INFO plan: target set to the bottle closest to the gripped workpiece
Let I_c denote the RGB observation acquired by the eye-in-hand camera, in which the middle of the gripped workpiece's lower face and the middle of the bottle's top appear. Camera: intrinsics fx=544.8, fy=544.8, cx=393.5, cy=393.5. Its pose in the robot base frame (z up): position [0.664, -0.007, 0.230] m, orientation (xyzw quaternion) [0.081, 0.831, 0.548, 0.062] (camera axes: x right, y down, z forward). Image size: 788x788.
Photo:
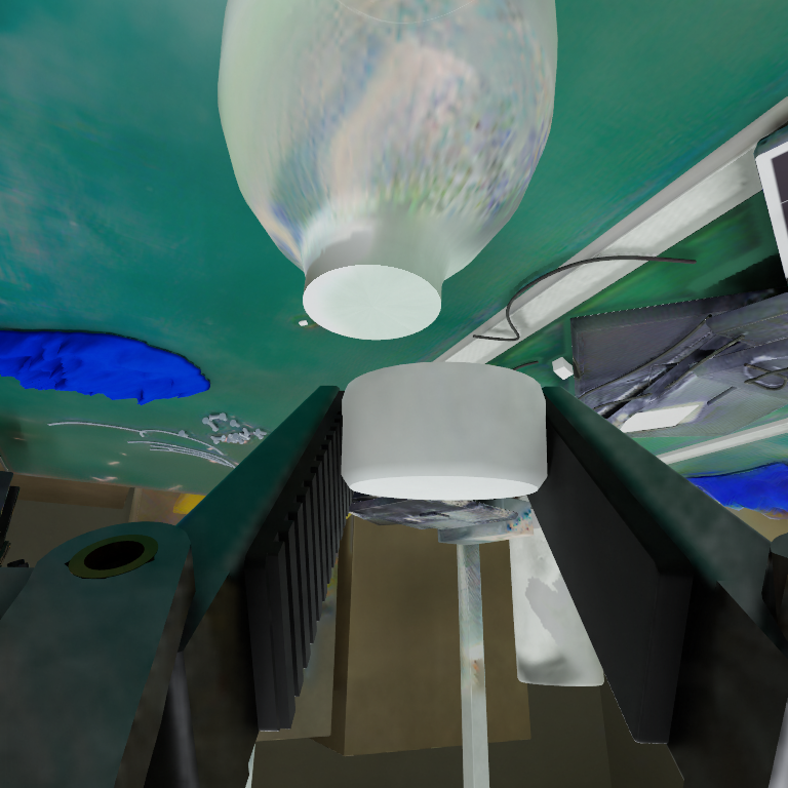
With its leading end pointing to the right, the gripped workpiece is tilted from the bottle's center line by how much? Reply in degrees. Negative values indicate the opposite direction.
0
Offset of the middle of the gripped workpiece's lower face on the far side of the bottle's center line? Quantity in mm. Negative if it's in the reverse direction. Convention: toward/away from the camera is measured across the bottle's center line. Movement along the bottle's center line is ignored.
-10.7
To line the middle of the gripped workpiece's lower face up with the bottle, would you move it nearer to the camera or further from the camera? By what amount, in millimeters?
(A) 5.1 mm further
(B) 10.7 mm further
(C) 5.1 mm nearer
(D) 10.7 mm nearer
B
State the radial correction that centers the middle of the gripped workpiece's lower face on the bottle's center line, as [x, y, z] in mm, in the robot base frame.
[15.7, 7.8, 0.0]
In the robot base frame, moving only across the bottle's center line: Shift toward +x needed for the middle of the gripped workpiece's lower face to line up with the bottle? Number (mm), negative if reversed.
15.7
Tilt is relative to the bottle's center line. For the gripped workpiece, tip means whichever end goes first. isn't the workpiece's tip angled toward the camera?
yes
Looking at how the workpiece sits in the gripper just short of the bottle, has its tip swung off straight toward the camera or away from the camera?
Its tip has swung 6° toward the camera.
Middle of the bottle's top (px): (372, 306)
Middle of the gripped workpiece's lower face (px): (442, 395)
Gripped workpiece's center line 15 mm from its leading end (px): (442, 478)
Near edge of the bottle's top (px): (368, 264)
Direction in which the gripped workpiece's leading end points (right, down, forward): [0.02, -0.96, 0.29]
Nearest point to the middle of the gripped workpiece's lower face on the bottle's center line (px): (368, 415)
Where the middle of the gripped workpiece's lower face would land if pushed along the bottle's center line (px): (439, 278)
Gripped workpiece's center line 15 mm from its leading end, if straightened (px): (443, 476)
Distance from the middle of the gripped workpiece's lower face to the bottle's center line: 17.6 mm
